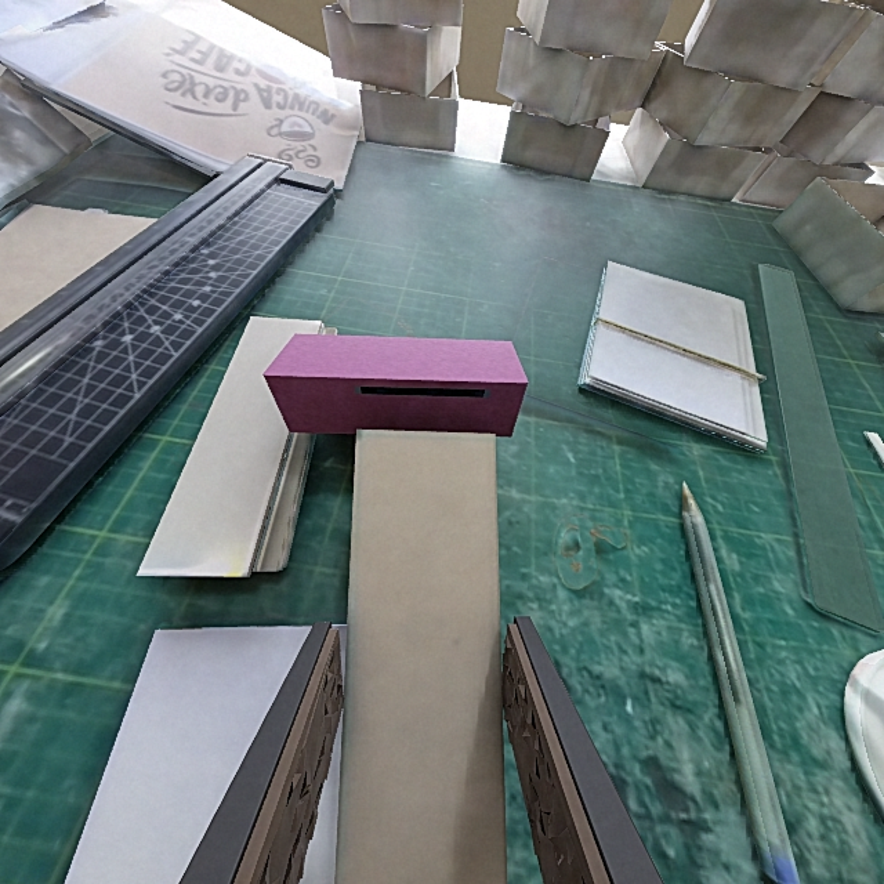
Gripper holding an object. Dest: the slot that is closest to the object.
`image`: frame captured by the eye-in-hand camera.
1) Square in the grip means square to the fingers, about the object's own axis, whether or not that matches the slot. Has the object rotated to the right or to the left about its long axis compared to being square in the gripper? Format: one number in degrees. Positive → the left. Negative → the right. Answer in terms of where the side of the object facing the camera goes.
1
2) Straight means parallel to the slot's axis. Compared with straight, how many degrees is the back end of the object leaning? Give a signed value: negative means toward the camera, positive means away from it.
+34°
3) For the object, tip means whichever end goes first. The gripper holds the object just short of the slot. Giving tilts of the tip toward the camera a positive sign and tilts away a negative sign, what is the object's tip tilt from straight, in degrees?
+34°
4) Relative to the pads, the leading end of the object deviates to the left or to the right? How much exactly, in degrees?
0°
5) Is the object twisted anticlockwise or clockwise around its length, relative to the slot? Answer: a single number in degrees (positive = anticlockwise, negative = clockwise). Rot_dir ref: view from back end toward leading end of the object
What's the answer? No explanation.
1
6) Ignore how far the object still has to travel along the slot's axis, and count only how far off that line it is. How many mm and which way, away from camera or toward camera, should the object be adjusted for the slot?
2 mm toward the camera.
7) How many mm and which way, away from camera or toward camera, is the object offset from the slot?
2 mm away from the camera.
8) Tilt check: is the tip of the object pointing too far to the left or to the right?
left
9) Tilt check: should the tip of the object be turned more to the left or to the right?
right
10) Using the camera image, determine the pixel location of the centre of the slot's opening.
(423,391)
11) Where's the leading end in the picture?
(426,430)
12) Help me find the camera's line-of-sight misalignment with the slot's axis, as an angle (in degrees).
35°
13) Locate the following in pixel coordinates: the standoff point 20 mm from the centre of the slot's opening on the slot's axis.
(421,430)
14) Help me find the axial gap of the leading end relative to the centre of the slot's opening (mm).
18 mm
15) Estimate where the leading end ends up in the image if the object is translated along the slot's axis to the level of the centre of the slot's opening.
(427,396)
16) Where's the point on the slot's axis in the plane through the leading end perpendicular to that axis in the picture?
(421,425)
